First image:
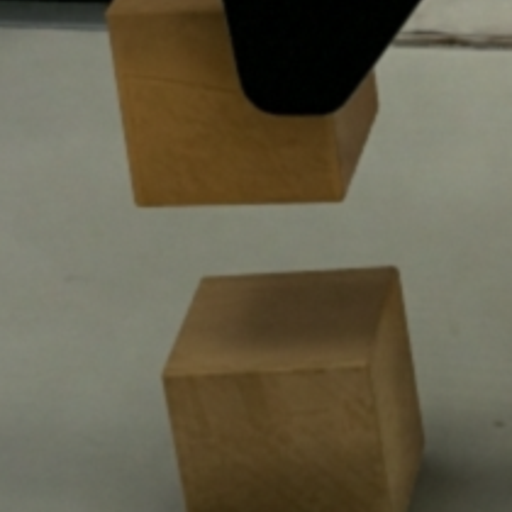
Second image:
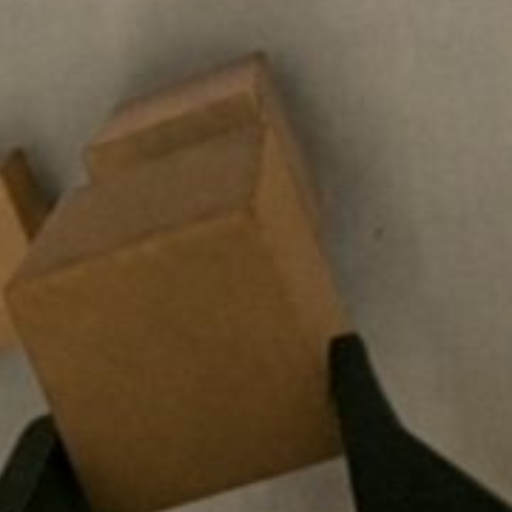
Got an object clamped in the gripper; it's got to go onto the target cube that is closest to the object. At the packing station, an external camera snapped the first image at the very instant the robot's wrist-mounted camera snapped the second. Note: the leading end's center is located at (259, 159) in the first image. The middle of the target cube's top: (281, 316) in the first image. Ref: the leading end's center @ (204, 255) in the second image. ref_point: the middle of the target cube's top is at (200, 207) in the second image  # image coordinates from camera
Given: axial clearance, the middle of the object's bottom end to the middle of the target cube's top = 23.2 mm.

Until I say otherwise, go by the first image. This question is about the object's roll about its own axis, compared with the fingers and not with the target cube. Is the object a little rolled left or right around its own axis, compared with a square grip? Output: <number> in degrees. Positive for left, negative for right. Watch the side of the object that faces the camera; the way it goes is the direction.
-3
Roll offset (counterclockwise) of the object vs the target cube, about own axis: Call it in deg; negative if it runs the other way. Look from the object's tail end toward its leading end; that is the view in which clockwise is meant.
-1
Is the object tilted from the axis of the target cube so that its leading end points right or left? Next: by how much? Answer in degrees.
Left, 1°
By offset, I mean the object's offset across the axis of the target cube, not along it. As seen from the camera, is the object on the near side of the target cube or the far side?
far
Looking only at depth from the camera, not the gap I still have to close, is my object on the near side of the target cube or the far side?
It's on the far side.
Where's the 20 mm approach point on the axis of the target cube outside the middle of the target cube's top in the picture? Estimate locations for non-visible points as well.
(260, 190)
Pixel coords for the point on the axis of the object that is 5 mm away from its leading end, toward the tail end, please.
(255, 127)
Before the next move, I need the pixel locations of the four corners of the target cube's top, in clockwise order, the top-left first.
(199, 274), (400, 262), (368, 362), (157, 373)
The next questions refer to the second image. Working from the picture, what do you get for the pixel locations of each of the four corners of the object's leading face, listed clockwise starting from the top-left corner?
(63, 190), (269, 118), (348, 322), (143, 388)
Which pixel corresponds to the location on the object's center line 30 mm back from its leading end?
(174, 373)
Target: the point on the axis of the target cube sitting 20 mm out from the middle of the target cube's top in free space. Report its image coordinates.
(184, 256)
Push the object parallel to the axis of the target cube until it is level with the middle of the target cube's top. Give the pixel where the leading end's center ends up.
(220, 198)
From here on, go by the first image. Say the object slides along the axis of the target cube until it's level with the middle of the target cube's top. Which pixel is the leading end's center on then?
(283, 305)
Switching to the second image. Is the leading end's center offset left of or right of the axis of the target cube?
Right
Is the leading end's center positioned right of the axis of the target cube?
Yes
